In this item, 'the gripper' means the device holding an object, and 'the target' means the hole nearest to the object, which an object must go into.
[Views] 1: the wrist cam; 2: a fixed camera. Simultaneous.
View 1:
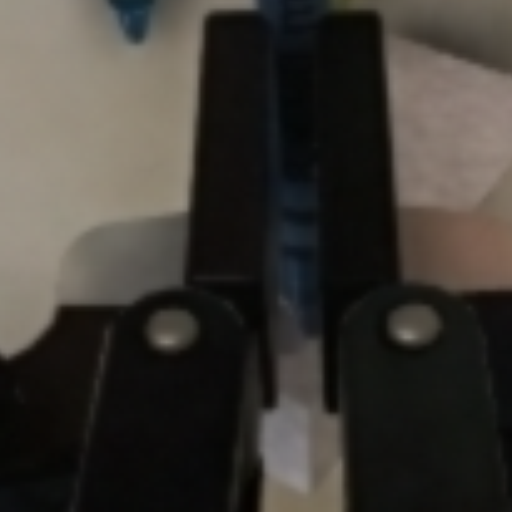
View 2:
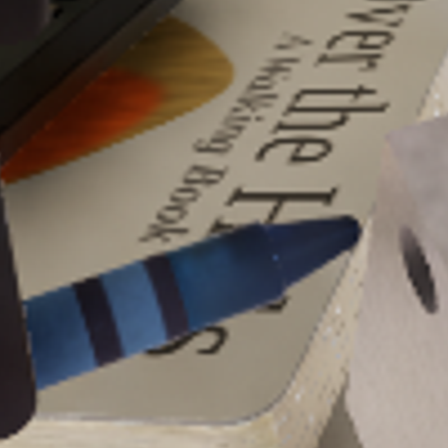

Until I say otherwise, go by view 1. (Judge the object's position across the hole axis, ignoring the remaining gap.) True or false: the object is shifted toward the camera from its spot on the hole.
True
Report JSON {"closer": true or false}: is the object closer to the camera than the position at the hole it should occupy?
{"closer": true}
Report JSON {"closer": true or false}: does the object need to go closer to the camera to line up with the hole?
{"closer": false}
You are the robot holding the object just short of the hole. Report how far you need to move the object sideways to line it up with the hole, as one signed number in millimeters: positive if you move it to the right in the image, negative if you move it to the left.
-3.9 mm
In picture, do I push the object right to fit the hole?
No
